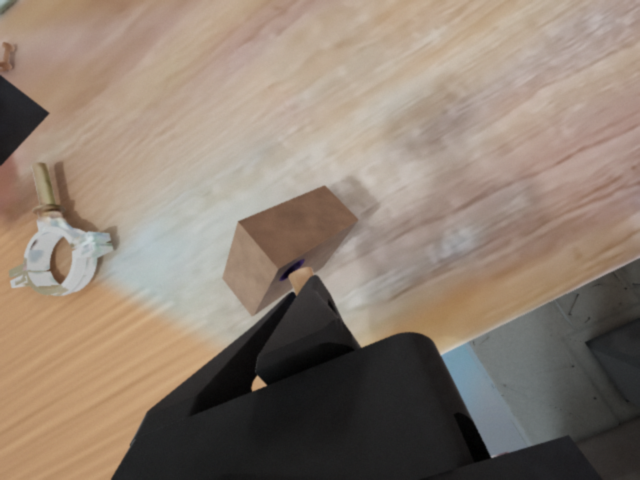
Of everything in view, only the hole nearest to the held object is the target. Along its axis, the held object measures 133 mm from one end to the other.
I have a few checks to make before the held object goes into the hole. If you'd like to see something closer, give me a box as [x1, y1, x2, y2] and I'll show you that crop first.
[250, 230, 350, 330]
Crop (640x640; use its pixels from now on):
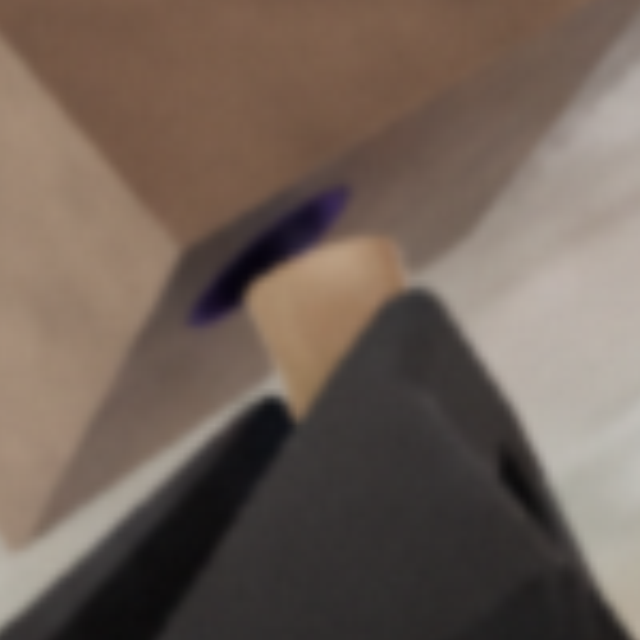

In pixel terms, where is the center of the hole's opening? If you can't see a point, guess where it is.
(271, 257)

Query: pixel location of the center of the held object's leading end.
(321, 269)

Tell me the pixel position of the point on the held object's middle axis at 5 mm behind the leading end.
(344, 331)

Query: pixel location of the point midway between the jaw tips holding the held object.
(378, 409)

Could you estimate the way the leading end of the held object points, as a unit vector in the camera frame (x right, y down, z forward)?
[-0.36, -0.88, 0.32]

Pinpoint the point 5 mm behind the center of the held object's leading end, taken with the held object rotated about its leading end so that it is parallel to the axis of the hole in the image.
(364, 319)

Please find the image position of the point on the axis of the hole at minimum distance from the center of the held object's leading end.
(310, 303)

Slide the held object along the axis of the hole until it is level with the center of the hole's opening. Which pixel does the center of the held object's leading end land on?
(279, 221)

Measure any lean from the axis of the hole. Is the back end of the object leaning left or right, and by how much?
Left, 20°

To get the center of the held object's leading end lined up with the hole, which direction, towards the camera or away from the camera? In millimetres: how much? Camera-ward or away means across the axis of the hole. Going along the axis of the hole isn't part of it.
Hard to tell from this view: probably between 6.0 mm away and 16.0 mm away. I'd look again from closer, or from another side.
